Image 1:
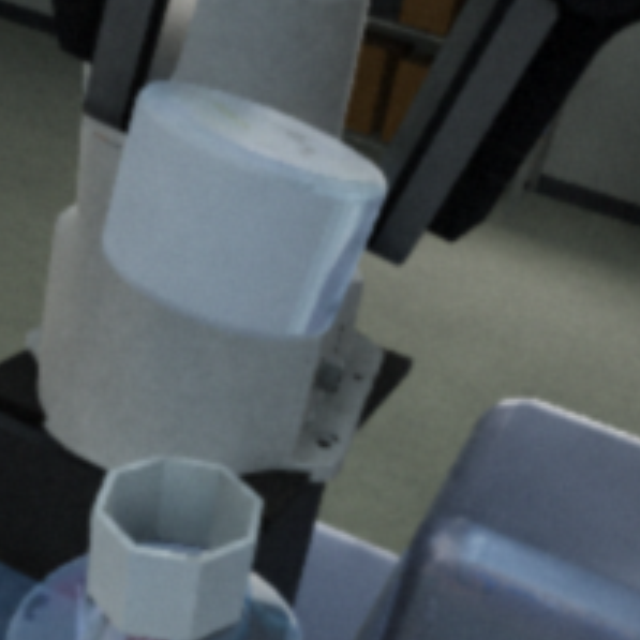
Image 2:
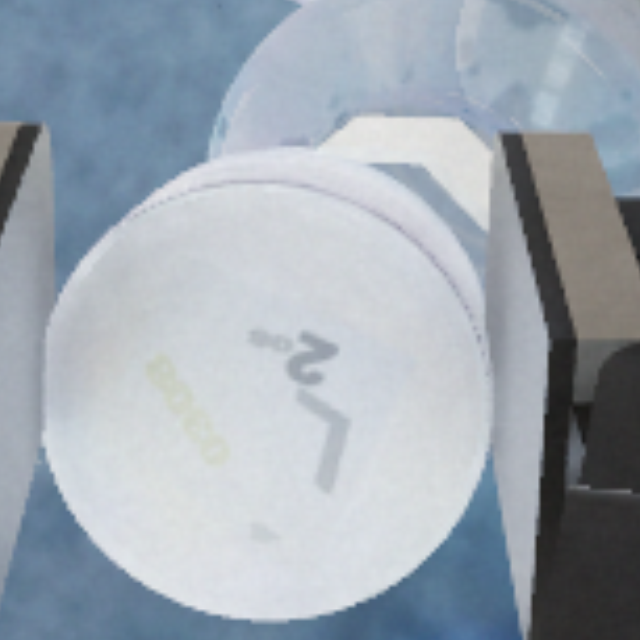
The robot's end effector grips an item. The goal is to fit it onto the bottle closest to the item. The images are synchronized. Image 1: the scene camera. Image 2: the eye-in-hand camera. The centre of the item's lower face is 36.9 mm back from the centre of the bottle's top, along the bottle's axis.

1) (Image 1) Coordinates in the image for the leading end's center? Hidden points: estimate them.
[219, 284]
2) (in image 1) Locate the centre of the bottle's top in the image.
[179, 503]
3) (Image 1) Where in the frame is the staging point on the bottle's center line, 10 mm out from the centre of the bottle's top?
[187, 452]
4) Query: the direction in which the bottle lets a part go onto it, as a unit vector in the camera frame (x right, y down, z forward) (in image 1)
[-0.21, 0.79, 0.57]
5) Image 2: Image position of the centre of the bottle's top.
[371, 277]
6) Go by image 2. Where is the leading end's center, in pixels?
[287, 348]
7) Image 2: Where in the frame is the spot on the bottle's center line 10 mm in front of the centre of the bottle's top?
[348, 301]
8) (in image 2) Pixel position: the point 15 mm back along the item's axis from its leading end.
[269, 388]
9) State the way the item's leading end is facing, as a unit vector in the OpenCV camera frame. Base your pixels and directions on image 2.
[0.07, -0.06, 1.00]
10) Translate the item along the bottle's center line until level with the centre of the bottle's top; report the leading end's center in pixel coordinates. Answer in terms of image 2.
[380, 251]
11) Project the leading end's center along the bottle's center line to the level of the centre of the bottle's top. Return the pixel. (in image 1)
[188, 495]
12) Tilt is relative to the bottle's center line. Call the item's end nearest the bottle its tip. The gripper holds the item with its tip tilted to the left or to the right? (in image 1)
The tip is tilted to the left.
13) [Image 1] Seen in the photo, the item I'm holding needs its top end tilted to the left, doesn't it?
Yes
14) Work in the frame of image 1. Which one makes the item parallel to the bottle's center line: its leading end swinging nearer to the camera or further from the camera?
Further
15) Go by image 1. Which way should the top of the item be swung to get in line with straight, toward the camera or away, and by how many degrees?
Toward the camera, 3°
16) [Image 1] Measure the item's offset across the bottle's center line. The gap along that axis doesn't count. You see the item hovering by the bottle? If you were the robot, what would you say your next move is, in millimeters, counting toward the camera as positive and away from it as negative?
+2.6 mm
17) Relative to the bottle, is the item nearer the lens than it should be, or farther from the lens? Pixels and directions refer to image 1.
Farther
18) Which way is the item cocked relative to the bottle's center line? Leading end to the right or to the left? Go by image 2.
Left
